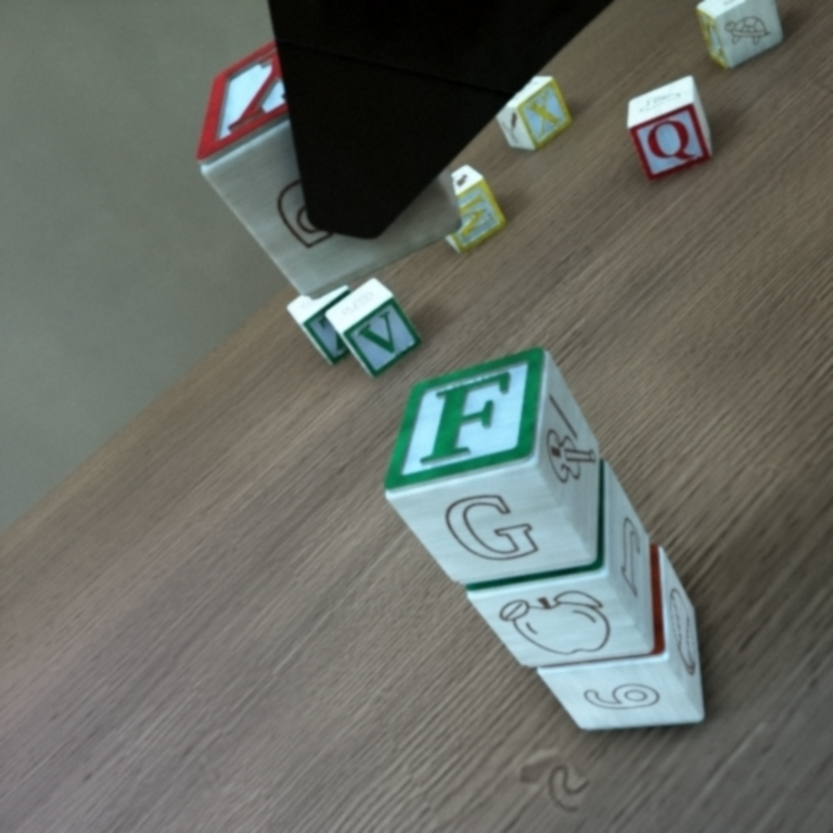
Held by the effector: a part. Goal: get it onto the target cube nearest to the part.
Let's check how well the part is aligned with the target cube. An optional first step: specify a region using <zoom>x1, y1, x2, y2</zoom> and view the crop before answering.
<zoom>200, 90, 700, 590</zoom>
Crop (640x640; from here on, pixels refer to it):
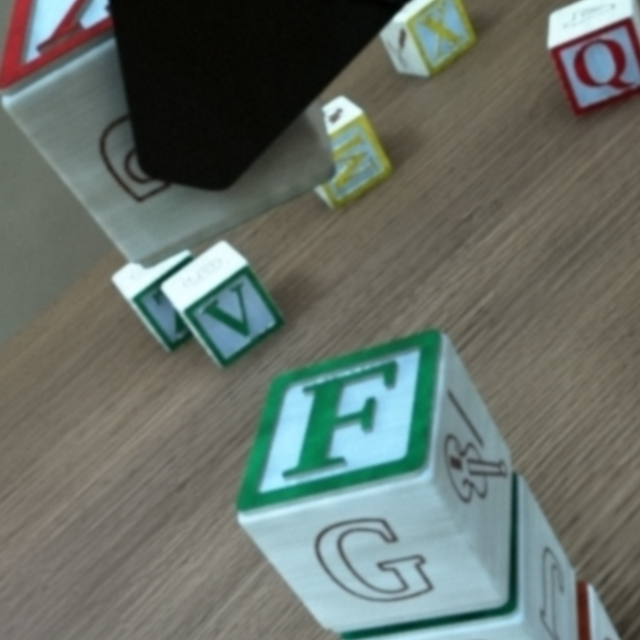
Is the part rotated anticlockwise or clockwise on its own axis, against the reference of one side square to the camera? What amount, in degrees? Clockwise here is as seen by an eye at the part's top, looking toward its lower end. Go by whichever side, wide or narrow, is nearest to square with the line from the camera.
15° clockwise
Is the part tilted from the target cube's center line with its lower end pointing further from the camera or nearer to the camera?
further
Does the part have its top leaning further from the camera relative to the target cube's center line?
no
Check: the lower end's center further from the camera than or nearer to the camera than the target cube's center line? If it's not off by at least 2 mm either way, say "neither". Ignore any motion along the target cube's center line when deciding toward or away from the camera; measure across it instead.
further
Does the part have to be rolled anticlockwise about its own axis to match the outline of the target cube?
no
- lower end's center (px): [230, 164]
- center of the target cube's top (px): [339, 417]
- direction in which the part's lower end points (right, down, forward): [0.46, 0.58, 0.67]
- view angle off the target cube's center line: 55°
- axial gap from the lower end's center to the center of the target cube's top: 34.1 mm
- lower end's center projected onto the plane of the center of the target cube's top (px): [342, 345]
